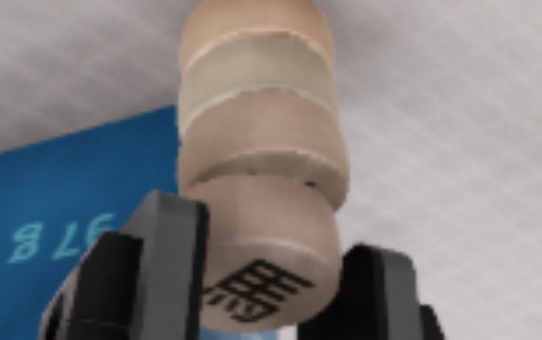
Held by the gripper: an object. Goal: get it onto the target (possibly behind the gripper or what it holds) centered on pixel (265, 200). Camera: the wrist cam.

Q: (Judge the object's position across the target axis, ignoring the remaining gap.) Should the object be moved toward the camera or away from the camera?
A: toward the camera

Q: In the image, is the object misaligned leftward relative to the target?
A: Yes

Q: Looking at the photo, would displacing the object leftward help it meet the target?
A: No

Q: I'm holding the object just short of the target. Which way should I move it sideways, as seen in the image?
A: Right.

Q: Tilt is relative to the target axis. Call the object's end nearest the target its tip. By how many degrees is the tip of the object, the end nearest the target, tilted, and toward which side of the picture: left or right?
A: 3° to the right

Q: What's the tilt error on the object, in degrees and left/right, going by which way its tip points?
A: 3° right

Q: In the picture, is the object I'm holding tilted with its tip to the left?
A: No
